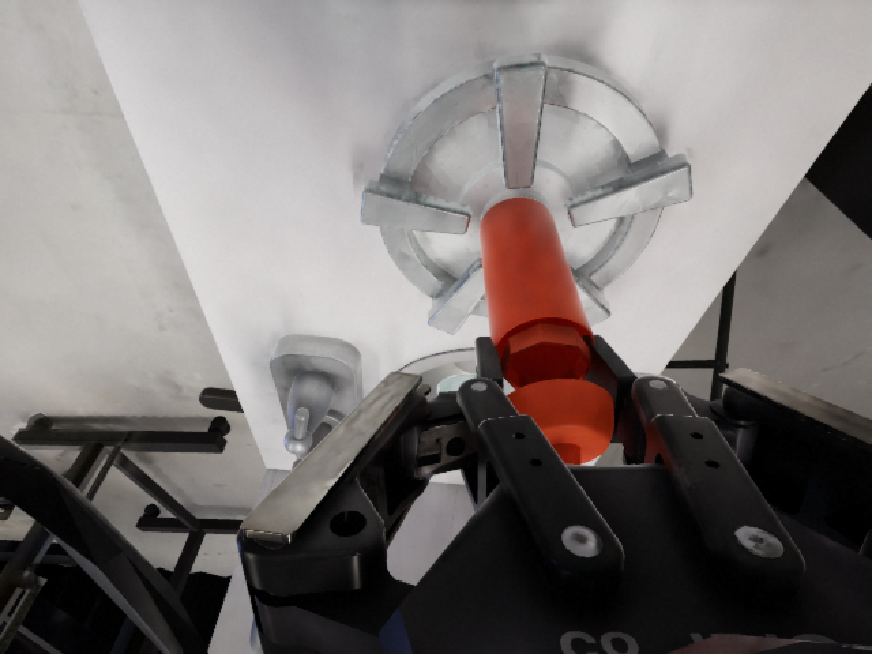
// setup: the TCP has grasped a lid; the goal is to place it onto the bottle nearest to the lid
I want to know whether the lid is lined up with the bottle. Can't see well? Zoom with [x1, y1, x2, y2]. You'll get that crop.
[460, 290, 670, 500]
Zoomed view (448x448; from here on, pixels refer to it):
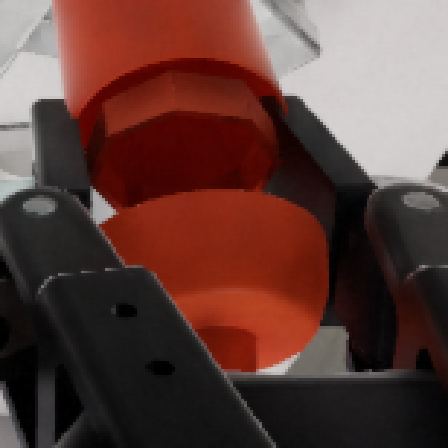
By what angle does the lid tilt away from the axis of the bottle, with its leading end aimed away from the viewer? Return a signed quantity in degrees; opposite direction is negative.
-4
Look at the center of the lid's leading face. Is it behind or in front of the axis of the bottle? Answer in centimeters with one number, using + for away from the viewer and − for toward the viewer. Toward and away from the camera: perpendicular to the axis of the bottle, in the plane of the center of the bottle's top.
-0.03
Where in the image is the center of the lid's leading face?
(196, 256)
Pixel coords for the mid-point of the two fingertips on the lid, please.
(160, 146)
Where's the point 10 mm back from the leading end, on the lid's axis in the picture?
(207, 320)
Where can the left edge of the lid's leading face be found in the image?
(74, 270)
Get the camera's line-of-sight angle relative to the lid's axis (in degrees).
61°
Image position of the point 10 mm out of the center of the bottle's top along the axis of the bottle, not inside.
(191, 225)
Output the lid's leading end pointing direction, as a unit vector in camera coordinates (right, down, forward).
[0.02, -0.77, 0.64]
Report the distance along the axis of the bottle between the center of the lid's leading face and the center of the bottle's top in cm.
1.56 cm
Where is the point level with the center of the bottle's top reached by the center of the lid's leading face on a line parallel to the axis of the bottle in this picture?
(183, 170)
